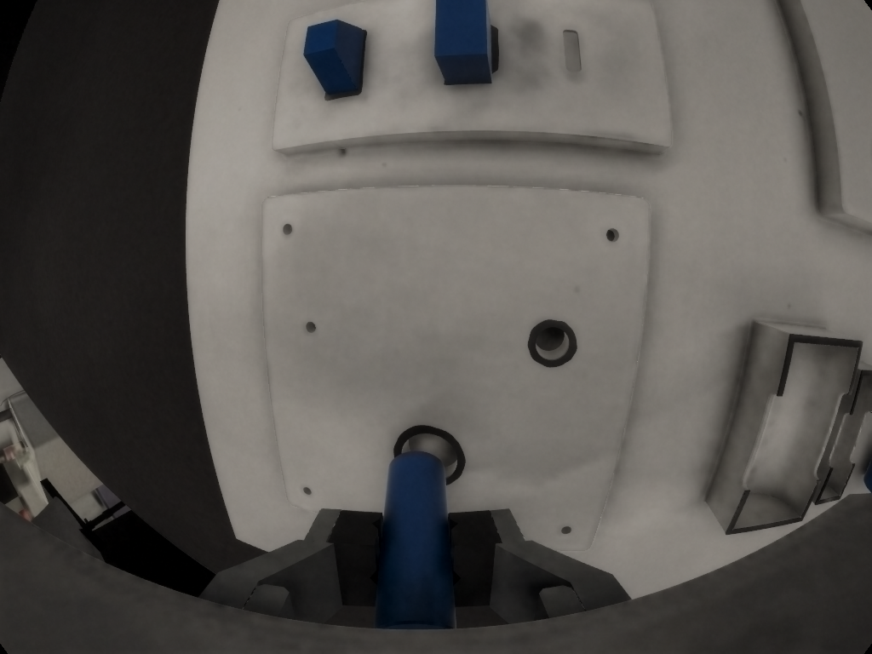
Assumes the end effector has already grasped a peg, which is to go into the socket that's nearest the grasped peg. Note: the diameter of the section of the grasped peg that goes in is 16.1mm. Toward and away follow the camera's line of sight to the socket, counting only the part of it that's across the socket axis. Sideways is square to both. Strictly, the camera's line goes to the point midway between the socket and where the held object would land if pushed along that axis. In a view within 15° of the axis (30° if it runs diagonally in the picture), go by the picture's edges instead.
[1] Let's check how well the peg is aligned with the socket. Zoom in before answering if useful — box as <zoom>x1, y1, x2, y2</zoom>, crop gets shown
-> <zoom>170, 304, 520, 654</zoom>
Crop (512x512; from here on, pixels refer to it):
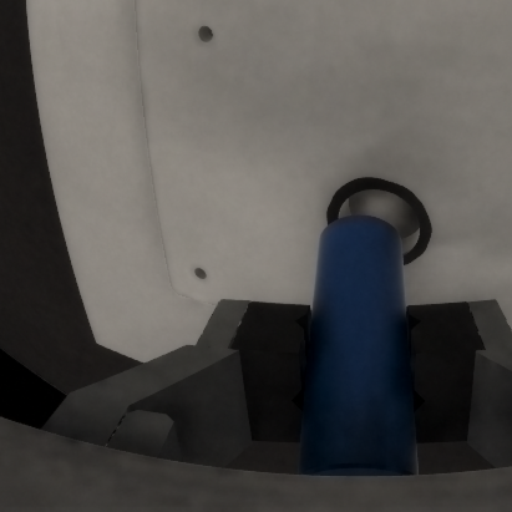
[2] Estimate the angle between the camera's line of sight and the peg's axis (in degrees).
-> 44°
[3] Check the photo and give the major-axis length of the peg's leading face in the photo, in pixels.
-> 83 px
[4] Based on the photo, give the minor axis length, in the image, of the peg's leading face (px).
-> 58 px
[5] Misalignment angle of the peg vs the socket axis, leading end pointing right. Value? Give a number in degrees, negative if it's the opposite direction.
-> -17
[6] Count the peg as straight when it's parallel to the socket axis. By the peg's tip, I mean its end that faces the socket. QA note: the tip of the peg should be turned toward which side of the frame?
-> Right
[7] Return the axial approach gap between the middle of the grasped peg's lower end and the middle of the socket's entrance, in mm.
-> 7.0 mm
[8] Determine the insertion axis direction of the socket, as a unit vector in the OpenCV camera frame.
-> [0.21, -0.19, 0.96]
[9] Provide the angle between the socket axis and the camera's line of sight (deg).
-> 34°
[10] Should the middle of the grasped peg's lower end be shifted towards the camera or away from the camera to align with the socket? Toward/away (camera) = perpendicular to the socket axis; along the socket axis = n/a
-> towards
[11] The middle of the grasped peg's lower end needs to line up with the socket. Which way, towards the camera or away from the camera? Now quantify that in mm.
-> towards, 1.0 mm
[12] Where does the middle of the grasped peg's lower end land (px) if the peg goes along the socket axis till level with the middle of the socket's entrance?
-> [368, 226]
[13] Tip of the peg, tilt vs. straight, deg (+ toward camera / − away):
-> 5°
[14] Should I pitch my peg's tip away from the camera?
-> Yes.
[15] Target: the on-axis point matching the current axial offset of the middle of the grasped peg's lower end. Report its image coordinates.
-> [370, 243]
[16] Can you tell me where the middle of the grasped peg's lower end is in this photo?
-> [360, 243]
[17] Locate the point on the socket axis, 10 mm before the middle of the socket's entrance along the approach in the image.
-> [366, 252]
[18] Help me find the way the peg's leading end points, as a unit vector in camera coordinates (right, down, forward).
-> [-0.03, -0.37, 0.93]
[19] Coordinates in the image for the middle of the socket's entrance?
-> [378, 226]
